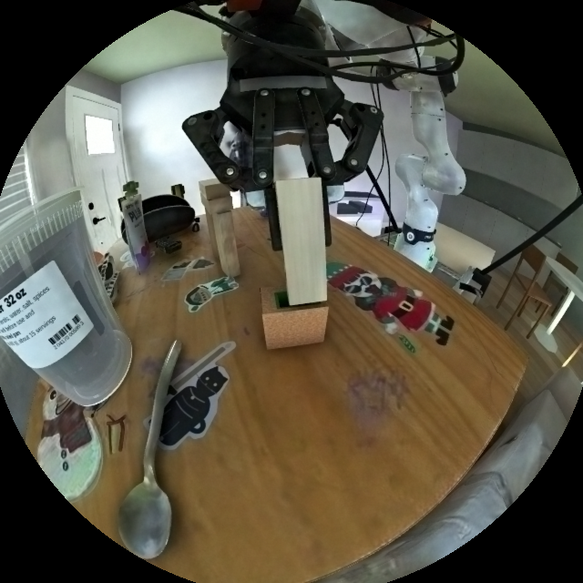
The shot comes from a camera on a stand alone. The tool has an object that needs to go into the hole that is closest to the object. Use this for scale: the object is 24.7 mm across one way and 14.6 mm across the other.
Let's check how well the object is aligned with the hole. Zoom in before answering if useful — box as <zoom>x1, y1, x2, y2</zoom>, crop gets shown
<zoom>170, 100, 390, 320</zoom>
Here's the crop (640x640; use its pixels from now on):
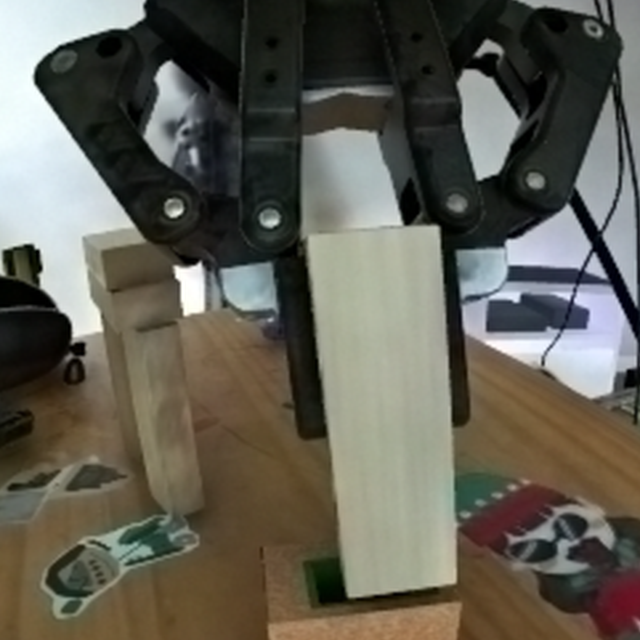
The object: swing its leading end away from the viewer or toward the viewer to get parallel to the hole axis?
away
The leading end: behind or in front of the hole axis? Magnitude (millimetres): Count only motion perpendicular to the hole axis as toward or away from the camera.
in front, 4.6 mm
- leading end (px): (397, 576)
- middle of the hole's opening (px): (369, 577)
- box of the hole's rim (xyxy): [311, 551, 430, 604]
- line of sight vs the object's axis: 61°
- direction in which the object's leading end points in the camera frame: [0.10, 0.89, 0.45]
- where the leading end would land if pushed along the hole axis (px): (396, 590)
